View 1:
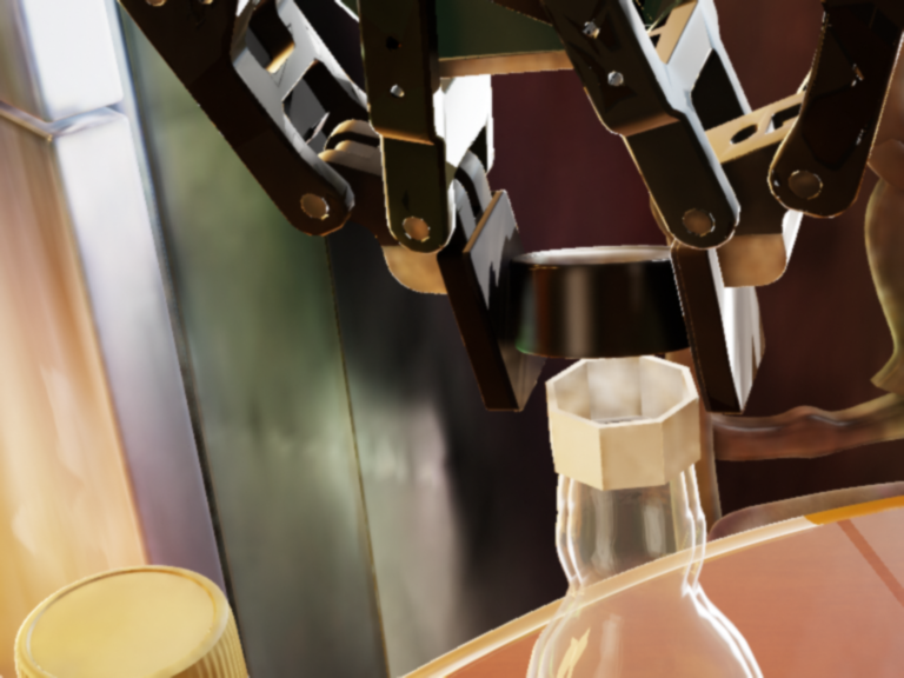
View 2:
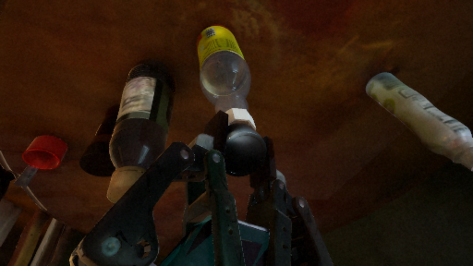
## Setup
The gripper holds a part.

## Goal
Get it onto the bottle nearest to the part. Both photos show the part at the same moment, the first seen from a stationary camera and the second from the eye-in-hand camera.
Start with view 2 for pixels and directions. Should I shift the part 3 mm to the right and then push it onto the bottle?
No. Swing the part's rear end 10 degrees to the left and 16 degrees further from the camera, pivoting on its leading end. Then make that move, and slide it straight on.
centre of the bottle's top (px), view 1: (620, 388)
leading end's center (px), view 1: (606, 345)
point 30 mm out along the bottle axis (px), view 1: (612, 244)
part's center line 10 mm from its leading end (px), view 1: (604, 292)
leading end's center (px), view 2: (236, 144)
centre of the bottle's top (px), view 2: (237, 132)
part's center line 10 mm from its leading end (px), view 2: (240, 150)
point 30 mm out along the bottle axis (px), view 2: (245, 162)
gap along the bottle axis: 11 mm
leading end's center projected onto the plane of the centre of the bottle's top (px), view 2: (234, 134)
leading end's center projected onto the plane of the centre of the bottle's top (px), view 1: (609, 394)
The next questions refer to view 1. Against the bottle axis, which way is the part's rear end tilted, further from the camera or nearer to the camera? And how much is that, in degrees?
19 degrees further
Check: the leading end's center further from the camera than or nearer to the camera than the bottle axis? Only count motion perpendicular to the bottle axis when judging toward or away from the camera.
nearer
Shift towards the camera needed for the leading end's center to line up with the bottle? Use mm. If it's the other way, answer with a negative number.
-2
